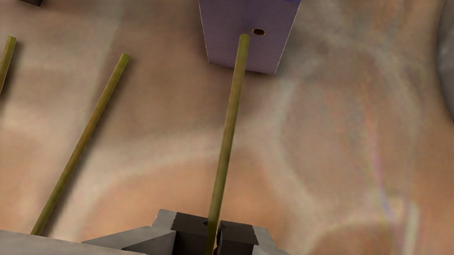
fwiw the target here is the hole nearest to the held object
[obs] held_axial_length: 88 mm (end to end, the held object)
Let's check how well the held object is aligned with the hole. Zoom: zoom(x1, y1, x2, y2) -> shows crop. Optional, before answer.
zoom(200, 0, 320, 120)
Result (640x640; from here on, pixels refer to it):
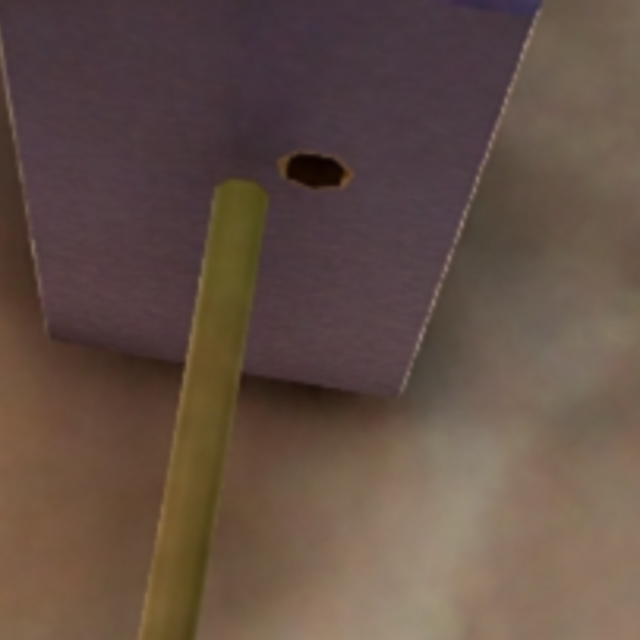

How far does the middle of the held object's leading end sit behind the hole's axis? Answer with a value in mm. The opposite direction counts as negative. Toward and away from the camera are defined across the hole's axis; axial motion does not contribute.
-1

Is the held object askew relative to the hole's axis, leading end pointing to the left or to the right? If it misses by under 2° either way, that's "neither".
neither

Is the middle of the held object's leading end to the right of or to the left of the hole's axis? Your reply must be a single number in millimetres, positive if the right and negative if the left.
-5

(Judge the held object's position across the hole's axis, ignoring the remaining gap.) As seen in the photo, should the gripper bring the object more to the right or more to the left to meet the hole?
It should bring it more to the right.

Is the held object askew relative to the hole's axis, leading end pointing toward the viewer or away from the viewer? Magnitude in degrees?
away, 5°
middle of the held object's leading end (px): (242, 193)
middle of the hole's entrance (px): (314, 171)
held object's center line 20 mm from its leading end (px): (196, 450)
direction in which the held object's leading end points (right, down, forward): [0.17, -0.94, 0.29]
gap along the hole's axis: 3 mm
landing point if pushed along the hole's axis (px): (249, 156)
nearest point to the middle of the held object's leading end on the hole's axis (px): (308, 208)
